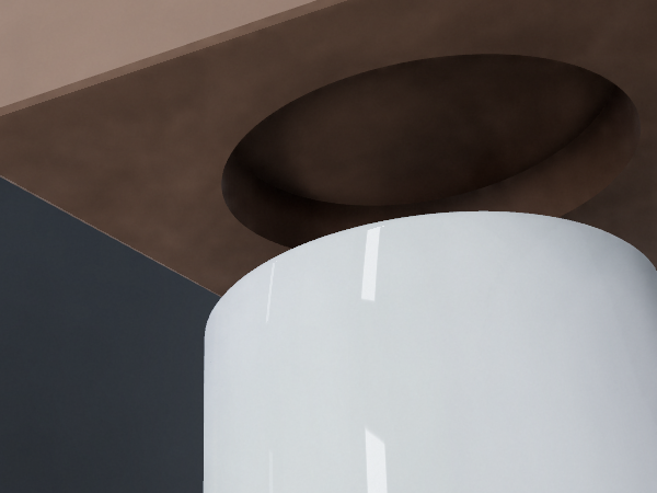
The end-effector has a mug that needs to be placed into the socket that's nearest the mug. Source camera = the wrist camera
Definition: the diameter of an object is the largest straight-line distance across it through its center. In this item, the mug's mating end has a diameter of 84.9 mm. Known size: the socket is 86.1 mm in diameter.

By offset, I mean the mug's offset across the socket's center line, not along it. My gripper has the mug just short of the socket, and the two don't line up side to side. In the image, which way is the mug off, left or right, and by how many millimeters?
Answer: Left, 4 mm
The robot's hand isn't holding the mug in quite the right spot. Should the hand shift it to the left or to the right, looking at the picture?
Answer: It should shift it to the right.
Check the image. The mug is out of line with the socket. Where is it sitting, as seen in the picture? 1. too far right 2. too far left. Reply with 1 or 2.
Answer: 2
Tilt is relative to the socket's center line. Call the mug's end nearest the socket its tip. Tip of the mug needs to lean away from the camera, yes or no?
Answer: No
